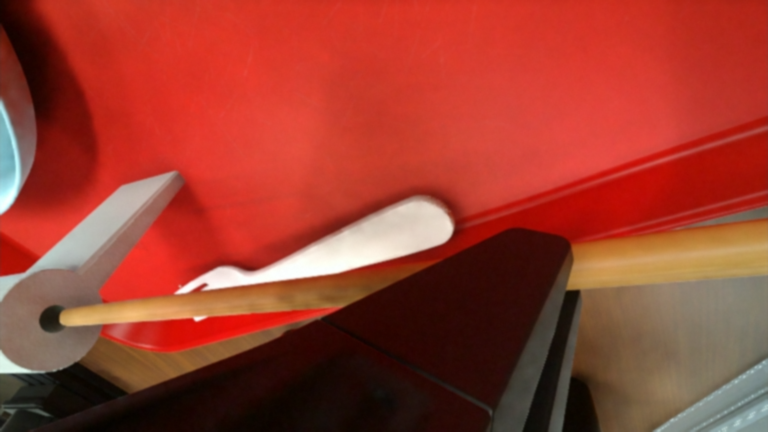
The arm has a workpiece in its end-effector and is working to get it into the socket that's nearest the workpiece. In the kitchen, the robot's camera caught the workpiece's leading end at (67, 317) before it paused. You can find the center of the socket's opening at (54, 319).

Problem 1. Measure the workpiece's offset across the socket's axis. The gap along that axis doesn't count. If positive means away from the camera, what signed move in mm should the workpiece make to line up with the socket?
-2.0 mm
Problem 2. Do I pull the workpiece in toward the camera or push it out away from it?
Pull it in toward the camera, 2.0 mm.
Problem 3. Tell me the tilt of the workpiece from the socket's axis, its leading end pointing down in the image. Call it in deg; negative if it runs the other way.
0
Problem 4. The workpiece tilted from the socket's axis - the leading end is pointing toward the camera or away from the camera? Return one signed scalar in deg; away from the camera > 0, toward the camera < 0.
-1
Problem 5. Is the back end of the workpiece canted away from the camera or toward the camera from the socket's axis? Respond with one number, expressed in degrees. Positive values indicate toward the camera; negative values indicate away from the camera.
-1
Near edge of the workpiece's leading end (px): (57, 318)
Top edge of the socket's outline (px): (55, 304)
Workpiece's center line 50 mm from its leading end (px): (190, 304)
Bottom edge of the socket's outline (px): (54, 333)
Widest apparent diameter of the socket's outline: 32 px
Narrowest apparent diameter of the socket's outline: 27 px
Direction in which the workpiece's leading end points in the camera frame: [-0.90, 0.16, 0.41]
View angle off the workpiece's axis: 29 degrees
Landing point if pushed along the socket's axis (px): (62, 317)
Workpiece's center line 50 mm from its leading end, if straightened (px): (189, 306)
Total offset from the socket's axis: 2.0 mm
